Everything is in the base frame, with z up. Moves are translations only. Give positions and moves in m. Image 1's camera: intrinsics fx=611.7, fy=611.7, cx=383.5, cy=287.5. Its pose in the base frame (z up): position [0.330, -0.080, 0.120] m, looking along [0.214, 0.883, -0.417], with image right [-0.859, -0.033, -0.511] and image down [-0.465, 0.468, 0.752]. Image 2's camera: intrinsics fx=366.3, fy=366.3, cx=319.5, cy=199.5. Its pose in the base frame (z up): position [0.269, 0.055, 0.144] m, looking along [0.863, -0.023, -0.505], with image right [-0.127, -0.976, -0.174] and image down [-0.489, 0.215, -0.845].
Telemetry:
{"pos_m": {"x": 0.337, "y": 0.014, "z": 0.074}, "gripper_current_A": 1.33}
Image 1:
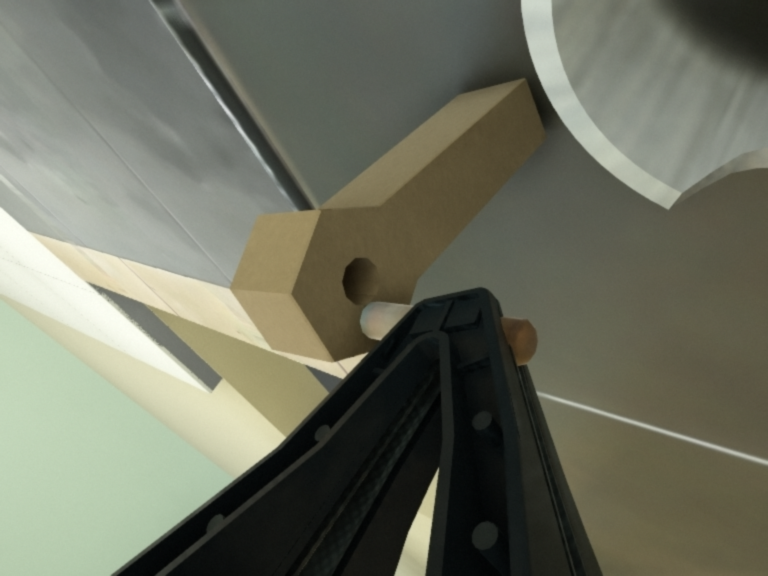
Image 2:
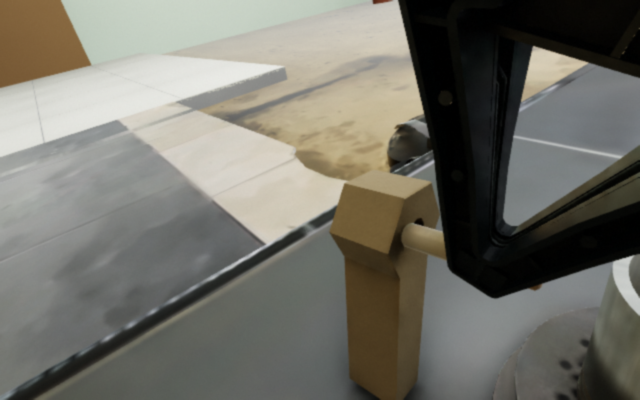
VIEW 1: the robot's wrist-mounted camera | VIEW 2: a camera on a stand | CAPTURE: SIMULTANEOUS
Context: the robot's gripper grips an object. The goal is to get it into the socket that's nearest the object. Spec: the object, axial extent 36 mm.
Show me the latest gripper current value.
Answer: 1.33 A
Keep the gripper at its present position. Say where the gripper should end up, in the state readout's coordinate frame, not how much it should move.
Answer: {"x": 0.337, "y": 0.014, "z": 0.074}
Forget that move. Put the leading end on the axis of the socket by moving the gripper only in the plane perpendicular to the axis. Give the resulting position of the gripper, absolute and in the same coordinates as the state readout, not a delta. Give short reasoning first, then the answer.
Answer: Now at {"x": 0.337, "y": 0.014, "z": 0.074}
Move by {"x": 0.004, "y": -0.005, "z": -0.004}
x: 0.337 + 0.004 = 0.341
y: 0.014 - 0.005 = 0.009
z: 0.074 - 0.004 = 0.070
Final answer: {"x": 0.341, "y": 0.009, "z": 0.070}
